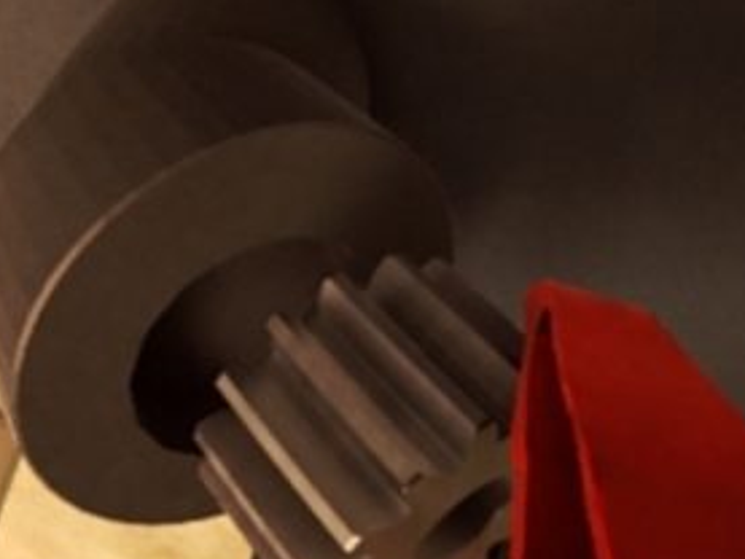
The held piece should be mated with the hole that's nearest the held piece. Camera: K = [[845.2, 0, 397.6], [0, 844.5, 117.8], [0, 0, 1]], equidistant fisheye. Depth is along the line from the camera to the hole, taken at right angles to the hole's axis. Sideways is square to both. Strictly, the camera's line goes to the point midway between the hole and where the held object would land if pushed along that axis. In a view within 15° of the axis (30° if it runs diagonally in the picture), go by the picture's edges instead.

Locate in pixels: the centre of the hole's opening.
[259, 354]
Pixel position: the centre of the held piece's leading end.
[337, 385]
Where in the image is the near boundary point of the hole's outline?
[193, 279]
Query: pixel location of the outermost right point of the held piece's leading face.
[460, 280]
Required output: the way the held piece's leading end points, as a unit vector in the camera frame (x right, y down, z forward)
[-0.61, -0.48, 0.63]
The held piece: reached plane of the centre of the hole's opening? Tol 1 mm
No
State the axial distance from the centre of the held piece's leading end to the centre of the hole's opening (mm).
21.2 mm
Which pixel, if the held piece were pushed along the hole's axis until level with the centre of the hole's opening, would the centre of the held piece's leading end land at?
[256, 293]
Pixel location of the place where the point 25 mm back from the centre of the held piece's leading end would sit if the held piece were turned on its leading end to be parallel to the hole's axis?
[462, 517]
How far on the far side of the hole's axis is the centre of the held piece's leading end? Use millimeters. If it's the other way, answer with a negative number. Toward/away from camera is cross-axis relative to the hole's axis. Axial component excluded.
-11.4
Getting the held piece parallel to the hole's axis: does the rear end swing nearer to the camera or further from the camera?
Nearer
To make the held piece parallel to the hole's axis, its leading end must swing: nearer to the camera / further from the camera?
Further
